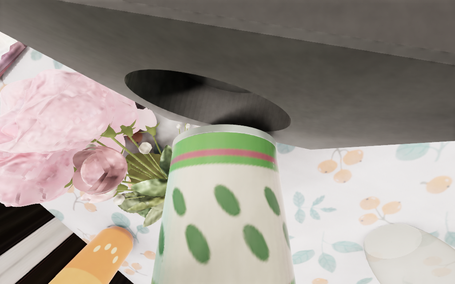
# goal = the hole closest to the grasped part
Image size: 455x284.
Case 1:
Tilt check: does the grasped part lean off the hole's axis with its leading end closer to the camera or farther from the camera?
farther

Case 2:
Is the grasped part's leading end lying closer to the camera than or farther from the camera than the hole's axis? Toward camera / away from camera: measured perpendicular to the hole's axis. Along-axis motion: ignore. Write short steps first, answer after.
Leading end at (224, 150), hole at (211, 112)
Gap along the axis ≈ 15.6 mm
Pushed straight in, it lands at (229, 127)
Its miss has a component of 10.0 px farther from the camera
Scale that way ≈ 0.33 px/mm
Offset = 10.0 / 0.33 = 30.3 mm
=> farther

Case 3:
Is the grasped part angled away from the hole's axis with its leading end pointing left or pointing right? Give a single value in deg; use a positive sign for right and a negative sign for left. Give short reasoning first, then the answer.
Leading end at (224, 150)
50 mm back along its center line: (224, 237)
If it were straight, that would be at (207, 225)
The difference has a component of 14.9 px right
At about 1.69 px/mm, that's 14.9 / 1.69 = 8.8 mm
Its tail end leans asin(8.8 / 50) = 10° that way, so its leading end points left
=> -10

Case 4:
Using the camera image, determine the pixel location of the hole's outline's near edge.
(207, 77)

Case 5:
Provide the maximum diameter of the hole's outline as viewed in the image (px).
172 px

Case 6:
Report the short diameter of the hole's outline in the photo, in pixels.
44 px

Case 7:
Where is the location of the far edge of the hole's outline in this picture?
(213, 124)

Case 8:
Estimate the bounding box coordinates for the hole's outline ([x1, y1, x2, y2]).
[124, 69, 290, 131]

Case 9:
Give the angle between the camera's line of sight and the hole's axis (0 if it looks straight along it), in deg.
77°

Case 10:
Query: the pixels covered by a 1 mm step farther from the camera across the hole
0.5

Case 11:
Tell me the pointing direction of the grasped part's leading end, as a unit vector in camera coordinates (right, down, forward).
[0.00, -0.91, 0.42]
